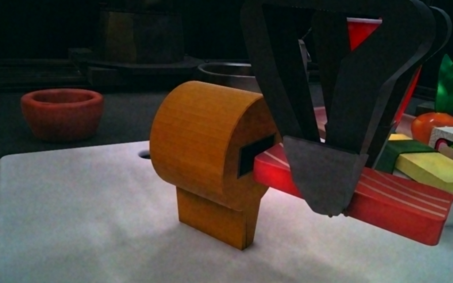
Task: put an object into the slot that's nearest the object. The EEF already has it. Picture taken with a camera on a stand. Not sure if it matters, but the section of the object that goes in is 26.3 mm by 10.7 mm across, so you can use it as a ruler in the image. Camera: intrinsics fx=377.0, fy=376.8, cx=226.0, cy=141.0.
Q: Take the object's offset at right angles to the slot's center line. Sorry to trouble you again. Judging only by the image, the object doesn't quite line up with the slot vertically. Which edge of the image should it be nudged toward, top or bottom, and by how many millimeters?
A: Top, 1 mm

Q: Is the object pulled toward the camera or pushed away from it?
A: pushed

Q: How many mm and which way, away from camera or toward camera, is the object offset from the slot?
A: 3 mm away from the camera.

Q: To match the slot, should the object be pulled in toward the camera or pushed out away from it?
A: Pulled in
